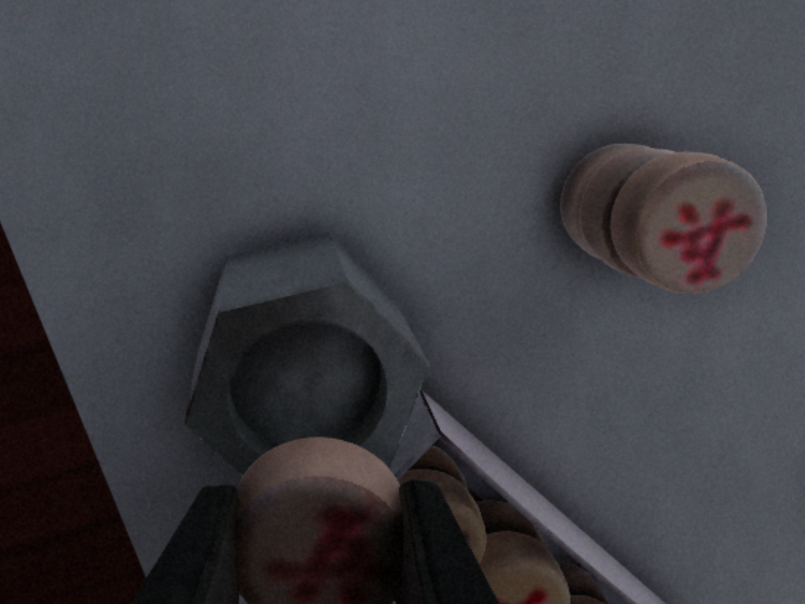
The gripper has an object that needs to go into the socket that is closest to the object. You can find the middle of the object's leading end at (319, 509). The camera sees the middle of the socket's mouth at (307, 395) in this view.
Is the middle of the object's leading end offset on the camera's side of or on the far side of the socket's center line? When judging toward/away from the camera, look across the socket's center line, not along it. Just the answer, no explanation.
far side

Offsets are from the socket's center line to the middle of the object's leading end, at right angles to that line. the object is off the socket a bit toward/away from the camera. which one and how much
away, 6 mm

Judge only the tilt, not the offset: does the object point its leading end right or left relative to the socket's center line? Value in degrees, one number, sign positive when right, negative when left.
6

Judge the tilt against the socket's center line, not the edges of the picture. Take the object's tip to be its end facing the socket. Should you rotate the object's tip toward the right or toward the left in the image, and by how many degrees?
Toward the left, 6°
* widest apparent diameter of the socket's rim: 161 px
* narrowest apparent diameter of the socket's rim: 145 px
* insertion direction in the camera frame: [-0.08, -0.21, 0.97]
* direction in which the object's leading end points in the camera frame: [0.03, -0.20, 0.98]
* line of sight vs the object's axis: 39°
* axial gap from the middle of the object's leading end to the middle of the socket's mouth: 22 mm
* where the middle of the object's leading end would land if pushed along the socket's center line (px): (308, 425)
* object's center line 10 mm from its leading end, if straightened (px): (326, 560)
